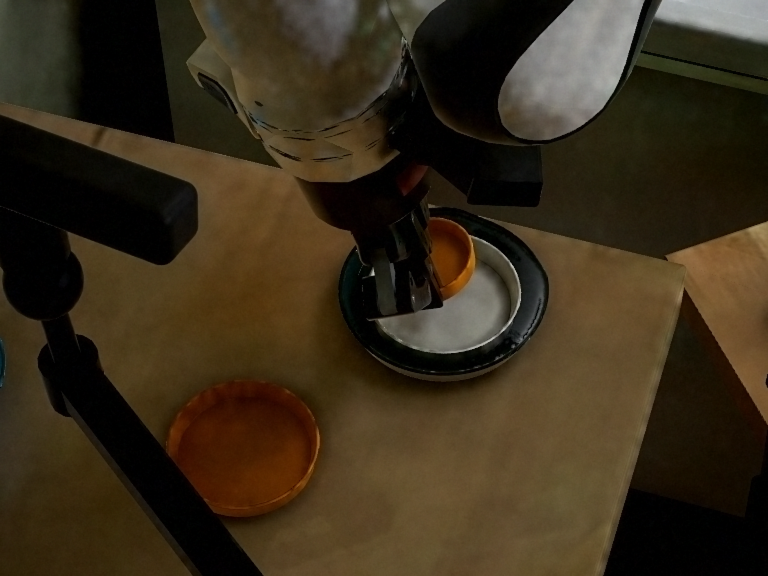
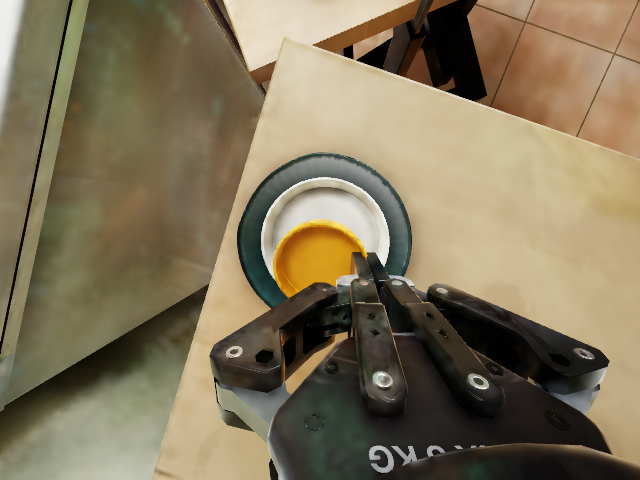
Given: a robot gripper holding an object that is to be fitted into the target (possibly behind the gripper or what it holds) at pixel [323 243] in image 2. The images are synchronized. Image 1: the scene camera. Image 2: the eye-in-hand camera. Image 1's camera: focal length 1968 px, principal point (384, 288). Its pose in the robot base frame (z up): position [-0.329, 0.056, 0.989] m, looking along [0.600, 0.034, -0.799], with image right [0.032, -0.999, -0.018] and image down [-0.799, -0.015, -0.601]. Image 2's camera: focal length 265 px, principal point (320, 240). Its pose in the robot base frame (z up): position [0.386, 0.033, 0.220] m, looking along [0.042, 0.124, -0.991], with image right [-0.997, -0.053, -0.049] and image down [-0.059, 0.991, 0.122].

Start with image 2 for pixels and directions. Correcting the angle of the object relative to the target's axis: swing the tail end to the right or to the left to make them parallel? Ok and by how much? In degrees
1.8° right
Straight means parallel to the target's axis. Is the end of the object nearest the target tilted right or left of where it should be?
right
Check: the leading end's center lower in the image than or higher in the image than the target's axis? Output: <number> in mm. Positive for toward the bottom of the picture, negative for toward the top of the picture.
9.2
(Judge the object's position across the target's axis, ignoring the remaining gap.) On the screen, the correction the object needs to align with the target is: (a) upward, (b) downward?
(a) upward
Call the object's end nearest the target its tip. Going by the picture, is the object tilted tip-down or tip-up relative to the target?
tip-up
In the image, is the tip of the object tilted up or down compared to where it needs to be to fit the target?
up
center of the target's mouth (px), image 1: (443, 291)
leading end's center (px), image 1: (428, 267)
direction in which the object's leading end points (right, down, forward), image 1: [0.23, 0.61, 0.76]
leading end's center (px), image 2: (321, 261)
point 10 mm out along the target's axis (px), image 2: (323, 244)
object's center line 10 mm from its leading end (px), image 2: (320, 268)
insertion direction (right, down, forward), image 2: [0.05, -0.12, 0.99]
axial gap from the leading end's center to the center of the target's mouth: 23.0 mm
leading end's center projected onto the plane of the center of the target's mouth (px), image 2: (322, 255)
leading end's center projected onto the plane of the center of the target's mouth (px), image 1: (428, 290)
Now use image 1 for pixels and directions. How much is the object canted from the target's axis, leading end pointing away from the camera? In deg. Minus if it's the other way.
-1.3
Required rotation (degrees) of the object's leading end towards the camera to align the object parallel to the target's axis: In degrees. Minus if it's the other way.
-1.3
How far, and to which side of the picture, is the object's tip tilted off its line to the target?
12.5° to the right
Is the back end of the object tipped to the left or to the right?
left
